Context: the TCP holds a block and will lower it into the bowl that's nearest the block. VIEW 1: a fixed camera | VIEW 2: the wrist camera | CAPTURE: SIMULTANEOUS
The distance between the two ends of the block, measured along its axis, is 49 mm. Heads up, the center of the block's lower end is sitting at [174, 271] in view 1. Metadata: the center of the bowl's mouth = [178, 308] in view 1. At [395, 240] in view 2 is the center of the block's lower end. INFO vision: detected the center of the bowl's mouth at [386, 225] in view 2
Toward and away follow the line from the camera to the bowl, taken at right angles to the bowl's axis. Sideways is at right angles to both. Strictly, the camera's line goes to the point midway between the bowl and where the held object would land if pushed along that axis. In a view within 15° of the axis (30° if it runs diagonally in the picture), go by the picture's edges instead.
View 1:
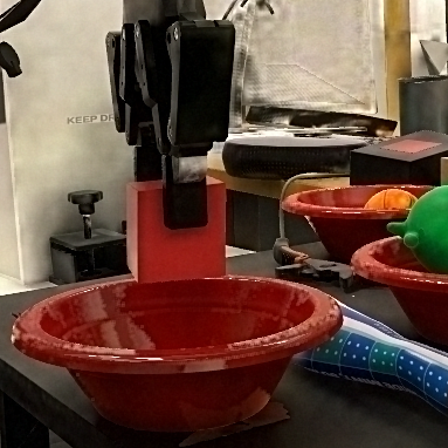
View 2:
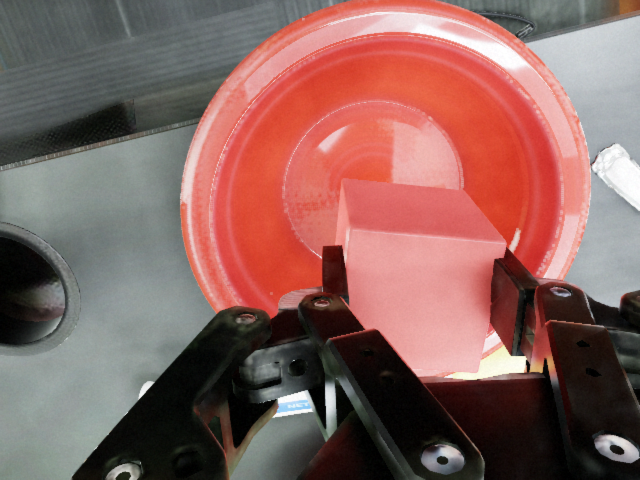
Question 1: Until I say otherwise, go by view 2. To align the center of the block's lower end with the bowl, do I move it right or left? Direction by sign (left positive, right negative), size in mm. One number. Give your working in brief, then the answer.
Leading end at [395, 240], bowl at [386, 225]
Gap along the axis ≈ 20.5 mm
Pushed straight in, it lands at [387, 223]
Its miss has a component of 2.1 px right
Scale that way ≈ 2.35 px/mm
Offset = 2.1 / 2.35 = 0.9 mm
So: 0.9
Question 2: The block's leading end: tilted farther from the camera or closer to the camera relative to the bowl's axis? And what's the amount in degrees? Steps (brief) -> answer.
Leading end at [395, 240]
30 mm back along its center line: [408, 274]
If it were straight, that would be at [409, 273]
The difference has a component of 0.4 px farther from the camera
At about 2.66 px/mm, that's 0.4 / 2.66 = 0.2 mm
Its rear end leans asin(0.2 / 30) = 0° that way
So: 0°
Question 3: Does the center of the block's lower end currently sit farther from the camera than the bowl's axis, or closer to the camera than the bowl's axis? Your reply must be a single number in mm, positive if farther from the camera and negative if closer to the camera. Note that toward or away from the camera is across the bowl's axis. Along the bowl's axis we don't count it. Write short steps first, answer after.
View 2: leading end at [395, 240], bowl at [386, 225]
View 1: leading end at [174, 271], bowl at [178, 308]
Let g be the gap along the axis, d the offset away from view 2's camera, and s the offset to the right in view 2
s ≈ 0.9 mm
In view 2 it looks 6.9 mm out along the axis: 0.37 g + 0.93 d - 0.01 s = 6.9
In view 1 it looks 20.0 mm out along the axis: 0.97 g + 0.16 d + 0.19 s = 20.0
Solving: g = 20.6 mm, d = -0.8 mm
So: -0.8
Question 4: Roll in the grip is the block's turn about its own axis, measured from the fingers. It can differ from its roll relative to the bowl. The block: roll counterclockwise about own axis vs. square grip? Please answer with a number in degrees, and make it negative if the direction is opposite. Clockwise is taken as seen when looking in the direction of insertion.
-8
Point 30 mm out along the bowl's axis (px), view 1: [175, 253]
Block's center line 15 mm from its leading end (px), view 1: [173, 243]
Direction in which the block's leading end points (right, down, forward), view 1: [0.04, 0.99, 0.11]
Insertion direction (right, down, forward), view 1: [0.05, 0.99, 0.11]
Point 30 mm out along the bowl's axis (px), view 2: [397, 252]
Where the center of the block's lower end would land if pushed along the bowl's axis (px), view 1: [176, 308]
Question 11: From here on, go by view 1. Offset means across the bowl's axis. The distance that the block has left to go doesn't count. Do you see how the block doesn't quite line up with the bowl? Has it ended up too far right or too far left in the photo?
It's ended up too far left.
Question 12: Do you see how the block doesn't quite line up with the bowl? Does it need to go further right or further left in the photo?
It needs to go further right.
